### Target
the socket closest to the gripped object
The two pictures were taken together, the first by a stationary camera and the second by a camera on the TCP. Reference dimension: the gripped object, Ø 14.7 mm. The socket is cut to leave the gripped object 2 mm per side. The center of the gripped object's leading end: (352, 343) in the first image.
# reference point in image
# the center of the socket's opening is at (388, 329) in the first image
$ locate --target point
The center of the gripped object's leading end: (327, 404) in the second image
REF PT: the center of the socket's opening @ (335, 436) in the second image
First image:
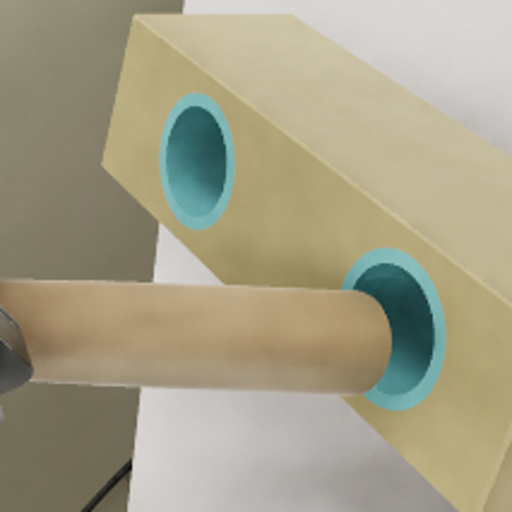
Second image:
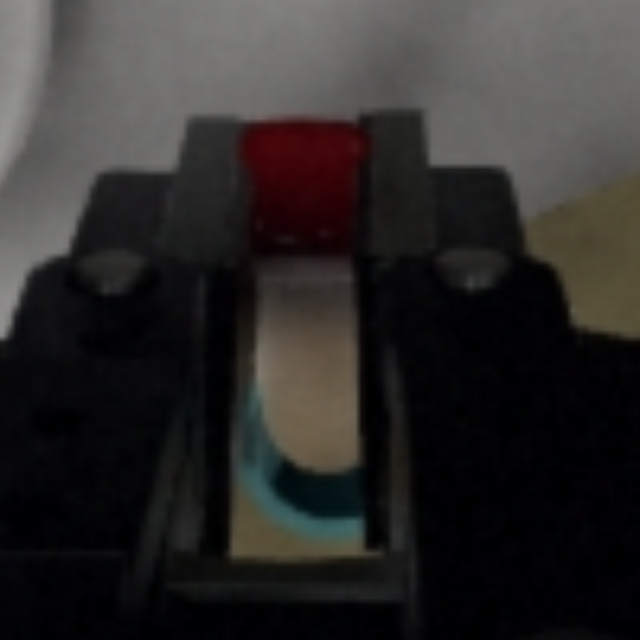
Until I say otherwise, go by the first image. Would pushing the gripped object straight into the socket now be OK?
No. Tilt the gripped object's rear end 6 deg down in the image and 7 deg away from the camera, pivoting on its leading end. Then push it straight in.
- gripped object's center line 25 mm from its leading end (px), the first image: (213, 337)
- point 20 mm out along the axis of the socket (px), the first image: (271, 341)
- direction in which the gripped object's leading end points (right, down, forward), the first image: [0.87, 0.04, 0.49]
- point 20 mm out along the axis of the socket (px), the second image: (325, 370)
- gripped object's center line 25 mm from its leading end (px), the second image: (322, 353)
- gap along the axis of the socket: 5.6 mm
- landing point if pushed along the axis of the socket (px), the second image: (330, 422)
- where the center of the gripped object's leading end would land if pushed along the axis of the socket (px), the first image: (384, 339)
